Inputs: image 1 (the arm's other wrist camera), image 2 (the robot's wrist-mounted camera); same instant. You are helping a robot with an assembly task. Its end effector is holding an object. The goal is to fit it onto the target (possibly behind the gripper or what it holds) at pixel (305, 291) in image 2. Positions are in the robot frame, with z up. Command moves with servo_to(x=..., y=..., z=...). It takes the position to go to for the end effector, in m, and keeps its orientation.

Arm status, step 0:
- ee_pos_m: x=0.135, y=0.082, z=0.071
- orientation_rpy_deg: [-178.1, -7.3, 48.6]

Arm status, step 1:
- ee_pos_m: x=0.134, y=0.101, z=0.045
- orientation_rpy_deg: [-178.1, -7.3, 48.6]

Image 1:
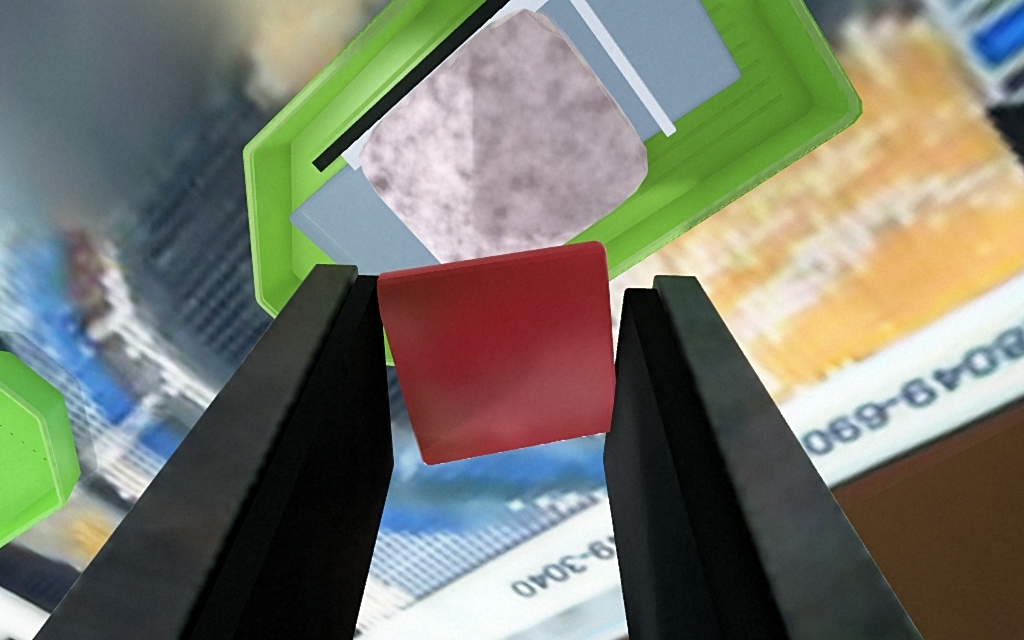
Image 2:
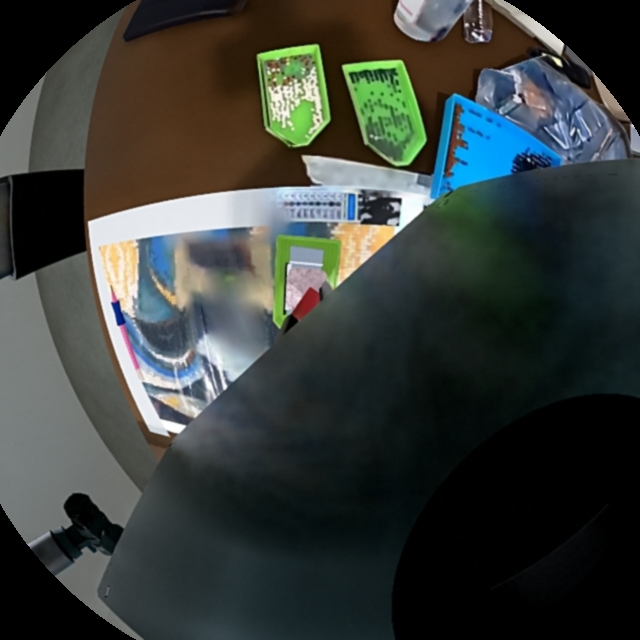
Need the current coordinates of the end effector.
x=0.134, y=0.101, z=0.045
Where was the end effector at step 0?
x=0.135, y=0.082, z=0.071
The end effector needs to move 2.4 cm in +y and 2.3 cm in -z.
servo_to(x=0.134, y=0.125, z=0.022)
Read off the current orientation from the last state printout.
[-178.1, -7.3, 48.6]
